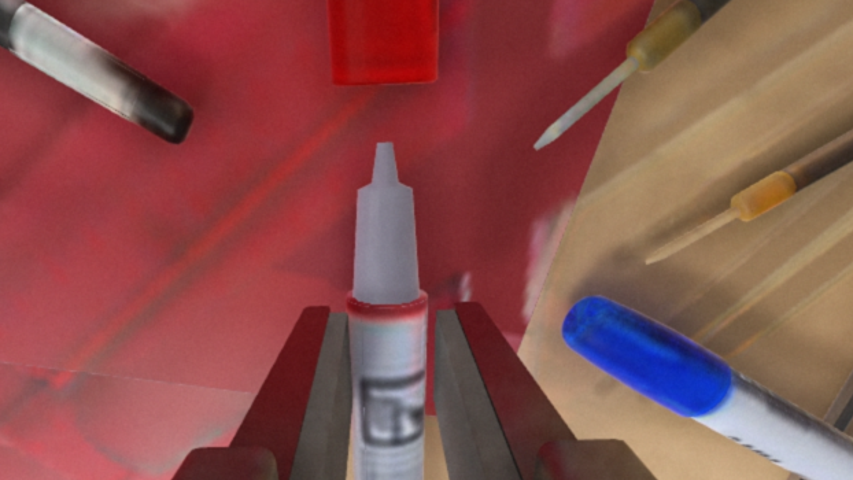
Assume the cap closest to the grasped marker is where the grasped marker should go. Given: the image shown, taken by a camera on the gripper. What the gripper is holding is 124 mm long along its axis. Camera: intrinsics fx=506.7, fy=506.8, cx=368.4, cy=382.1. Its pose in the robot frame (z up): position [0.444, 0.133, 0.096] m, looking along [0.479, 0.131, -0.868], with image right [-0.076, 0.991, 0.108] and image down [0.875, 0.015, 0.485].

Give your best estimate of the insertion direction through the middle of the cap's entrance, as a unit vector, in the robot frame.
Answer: [-0.99, -0.11, 0.02]
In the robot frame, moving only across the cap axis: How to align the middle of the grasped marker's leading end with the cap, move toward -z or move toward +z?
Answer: -z
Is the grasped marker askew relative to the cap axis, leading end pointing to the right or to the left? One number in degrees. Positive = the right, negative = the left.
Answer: 1
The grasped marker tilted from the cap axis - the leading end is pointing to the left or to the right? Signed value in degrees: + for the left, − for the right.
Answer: -1
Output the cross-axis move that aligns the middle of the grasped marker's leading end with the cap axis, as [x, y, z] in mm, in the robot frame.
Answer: [-0.1, 0.4, -2.7]
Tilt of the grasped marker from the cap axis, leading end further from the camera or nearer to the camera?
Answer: Further
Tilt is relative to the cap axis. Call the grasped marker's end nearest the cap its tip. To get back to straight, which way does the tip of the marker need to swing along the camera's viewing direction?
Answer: Toward the camera
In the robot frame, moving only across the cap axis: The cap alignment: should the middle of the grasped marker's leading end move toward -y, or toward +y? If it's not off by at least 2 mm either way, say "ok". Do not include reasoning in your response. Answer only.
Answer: ok
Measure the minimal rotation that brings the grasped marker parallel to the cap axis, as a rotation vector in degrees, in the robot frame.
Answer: [0, 5, 2]
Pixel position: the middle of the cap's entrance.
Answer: (384, 84)
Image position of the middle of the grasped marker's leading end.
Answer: (384, 142)
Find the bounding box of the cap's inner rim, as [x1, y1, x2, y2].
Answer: [339, 83, 429, 86]
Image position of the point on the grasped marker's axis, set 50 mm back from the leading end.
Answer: (385, 420)
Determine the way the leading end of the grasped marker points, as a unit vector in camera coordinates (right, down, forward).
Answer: [-0.01, -0.90, -0.43]
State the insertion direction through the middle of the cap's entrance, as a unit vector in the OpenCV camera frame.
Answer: [-0.04, -0.86, -0.51]
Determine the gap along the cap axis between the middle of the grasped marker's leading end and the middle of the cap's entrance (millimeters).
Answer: 7.8 mm
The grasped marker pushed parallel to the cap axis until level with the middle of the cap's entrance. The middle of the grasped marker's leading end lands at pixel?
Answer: (383, 84)
